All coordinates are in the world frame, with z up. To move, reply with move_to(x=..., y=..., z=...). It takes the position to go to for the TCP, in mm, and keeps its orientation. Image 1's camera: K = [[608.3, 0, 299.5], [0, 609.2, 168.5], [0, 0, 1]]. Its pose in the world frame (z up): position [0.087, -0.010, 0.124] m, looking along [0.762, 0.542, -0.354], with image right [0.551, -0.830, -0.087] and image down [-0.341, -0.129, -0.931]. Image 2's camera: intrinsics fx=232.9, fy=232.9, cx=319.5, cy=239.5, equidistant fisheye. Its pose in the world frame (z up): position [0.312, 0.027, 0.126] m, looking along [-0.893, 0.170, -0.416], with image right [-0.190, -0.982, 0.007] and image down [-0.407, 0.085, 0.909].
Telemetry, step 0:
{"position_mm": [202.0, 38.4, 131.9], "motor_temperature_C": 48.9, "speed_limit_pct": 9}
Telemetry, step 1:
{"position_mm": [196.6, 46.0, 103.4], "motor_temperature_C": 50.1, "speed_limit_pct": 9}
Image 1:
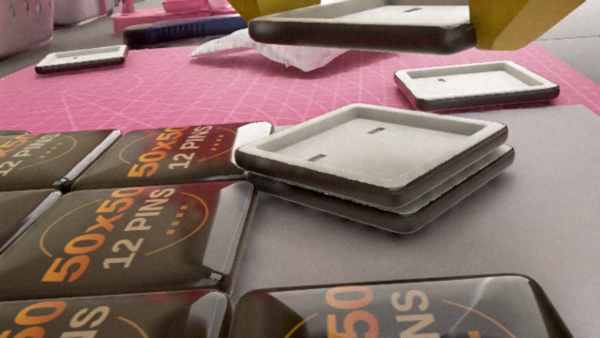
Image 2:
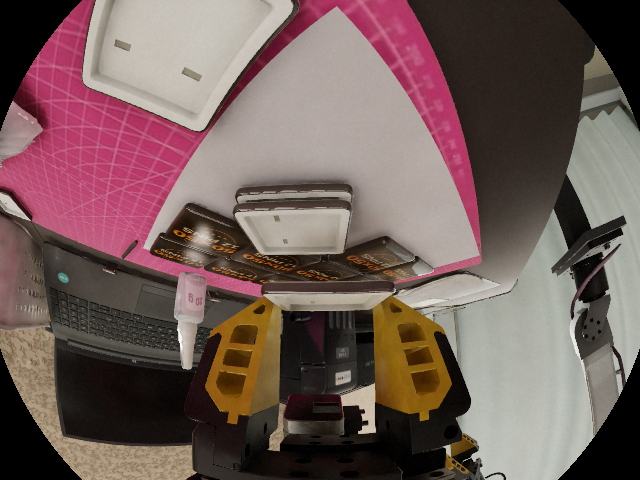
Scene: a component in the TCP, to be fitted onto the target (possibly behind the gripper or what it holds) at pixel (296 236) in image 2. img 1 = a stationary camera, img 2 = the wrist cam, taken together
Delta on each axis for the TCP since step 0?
[-5.4, 7.6, -28.5]
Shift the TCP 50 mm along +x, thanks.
move_to(x=246.6, y=46.0, z=103.4)
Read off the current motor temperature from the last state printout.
50.1 C
